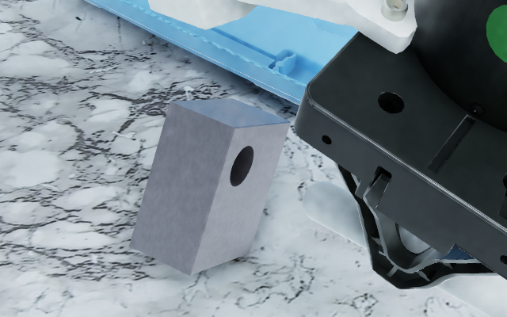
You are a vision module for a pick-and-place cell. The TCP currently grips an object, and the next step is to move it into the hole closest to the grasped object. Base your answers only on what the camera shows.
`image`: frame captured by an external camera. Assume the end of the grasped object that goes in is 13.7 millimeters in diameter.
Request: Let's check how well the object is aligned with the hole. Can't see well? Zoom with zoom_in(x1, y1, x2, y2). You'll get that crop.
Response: zoom_in(220, 57, 480, 317)
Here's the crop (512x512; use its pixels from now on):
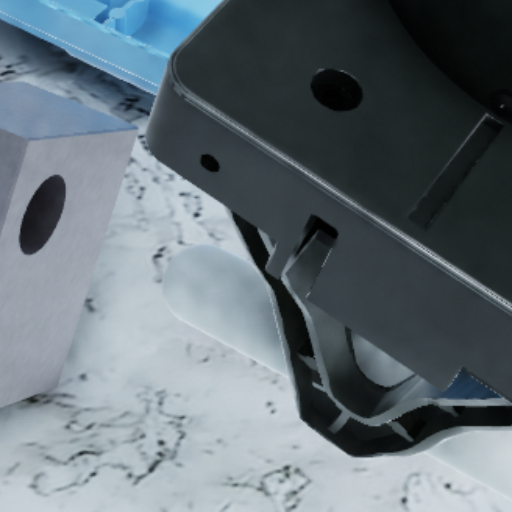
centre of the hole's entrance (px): [42, 215]
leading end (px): [169, 267]
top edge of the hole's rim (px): [59, 175]
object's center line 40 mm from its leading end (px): [383, 377]
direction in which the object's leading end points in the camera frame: [-0.82, -0.42, 0.40]
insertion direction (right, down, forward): [-0.85, -0.36, 0.40]
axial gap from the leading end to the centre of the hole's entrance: 27 mm
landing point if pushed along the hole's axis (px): [33, 209]
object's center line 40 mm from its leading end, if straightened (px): [390, 362]
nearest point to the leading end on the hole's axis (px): [176, 272]
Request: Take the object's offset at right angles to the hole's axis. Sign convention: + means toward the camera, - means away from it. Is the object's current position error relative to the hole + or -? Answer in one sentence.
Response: The error is +.
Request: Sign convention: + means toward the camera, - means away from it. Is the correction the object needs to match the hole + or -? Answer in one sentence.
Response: The correction is -.
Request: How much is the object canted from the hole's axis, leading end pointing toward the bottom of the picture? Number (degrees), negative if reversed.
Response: -4
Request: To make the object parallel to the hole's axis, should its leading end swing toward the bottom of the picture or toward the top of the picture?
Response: down
